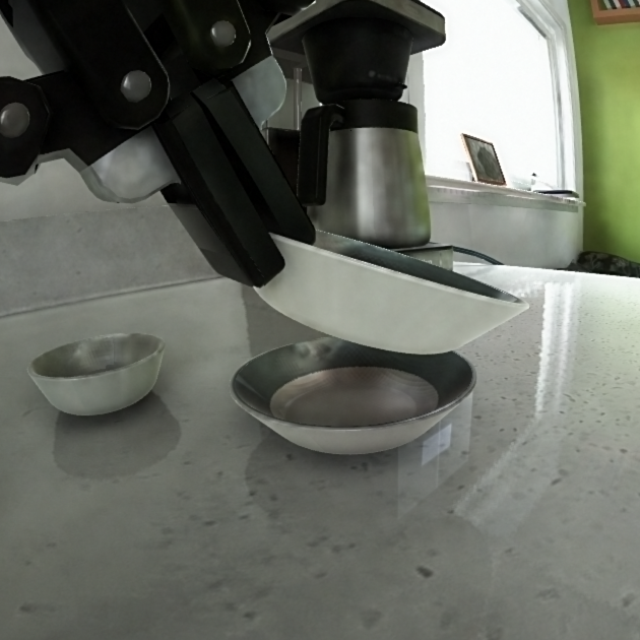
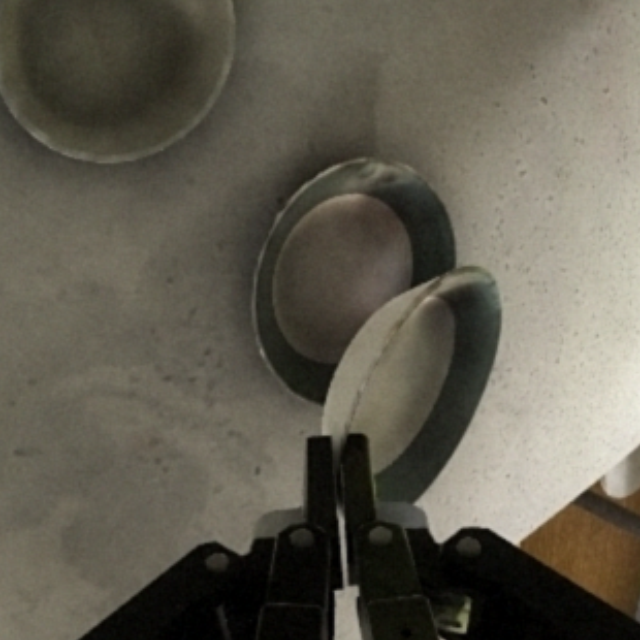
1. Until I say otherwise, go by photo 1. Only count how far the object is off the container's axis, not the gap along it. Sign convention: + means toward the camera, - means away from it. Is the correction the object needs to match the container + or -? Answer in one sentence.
The correction is -.
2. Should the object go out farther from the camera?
Yes
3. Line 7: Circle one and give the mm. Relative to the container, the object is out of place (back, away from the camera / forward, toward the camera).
Forward, toward the camera, 27.3 mm
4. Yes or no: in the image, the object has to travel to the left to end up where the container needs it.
Yes
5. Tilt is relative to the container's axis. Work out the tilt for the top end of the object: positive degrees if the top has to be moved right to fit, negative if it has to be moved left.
-18°
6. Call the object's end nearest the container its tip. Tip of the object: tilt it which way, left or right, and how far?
18° to the right
